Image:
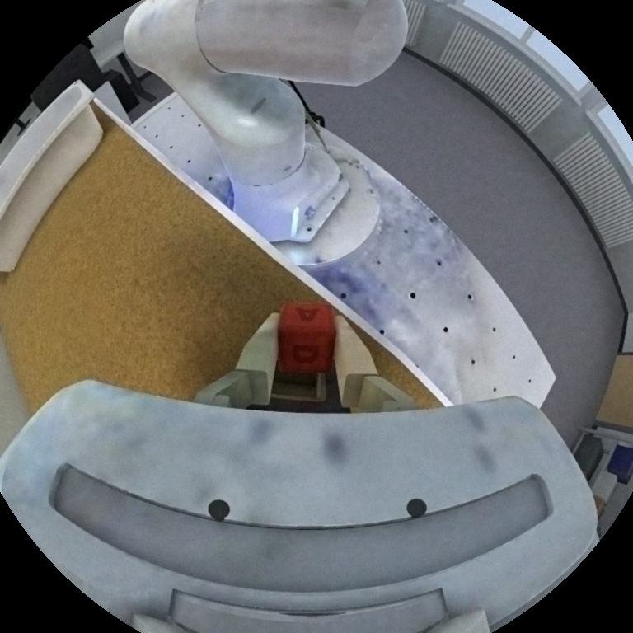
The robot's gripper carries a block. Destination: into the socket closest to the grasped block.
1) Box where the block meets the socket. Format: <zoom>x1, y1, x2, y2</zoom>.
<zoom>190, 290, 350, 450</zoom>
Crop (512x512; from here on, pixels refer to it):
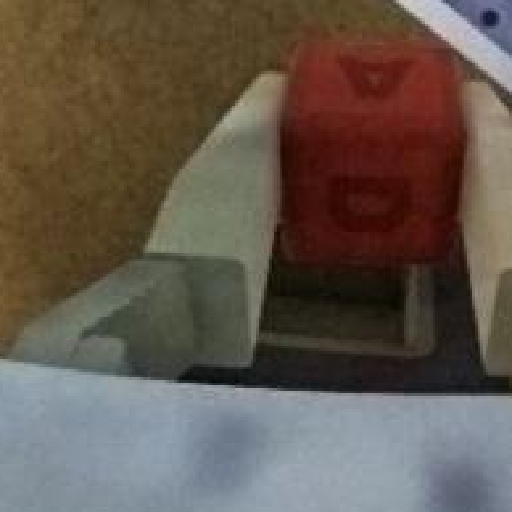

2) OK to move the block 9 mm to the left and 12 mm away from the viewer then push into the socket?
No. That move goes the wrong way. Tilt the block's tail end 3 degrees to the right and 10 degrees away from the viewer, pivoting on its leading end. Shift the block 9 mm to the left and 12 mm toward the viewer. Then push it straight in.

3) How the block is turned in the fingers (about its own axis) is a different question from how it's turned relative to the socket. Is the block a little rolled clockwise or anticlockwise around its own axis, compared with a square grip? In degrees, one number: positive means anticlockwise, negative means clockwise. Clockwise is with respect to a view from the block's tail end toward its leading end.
0

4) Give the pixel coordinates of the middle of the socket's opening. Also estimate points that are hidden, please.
(320, 277)

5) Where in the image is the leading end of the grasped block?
(369, 216)

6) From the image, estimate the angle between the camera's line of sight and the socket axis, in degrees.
55 degrees

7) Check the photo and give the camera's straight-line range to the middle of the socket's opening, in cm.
16.7 cm

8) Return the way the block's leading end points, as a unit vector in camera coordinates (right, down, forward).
[-0.06, 0.86, 0.50]

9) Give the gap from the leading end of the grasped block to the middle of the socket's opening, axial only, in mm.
9 mm

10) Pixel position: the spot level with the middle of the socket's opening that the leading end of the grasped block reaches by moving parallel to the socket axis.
(365, 250)

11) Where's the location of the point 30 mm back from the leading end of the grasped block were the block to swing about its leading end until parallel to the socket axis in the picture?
(382, 87)
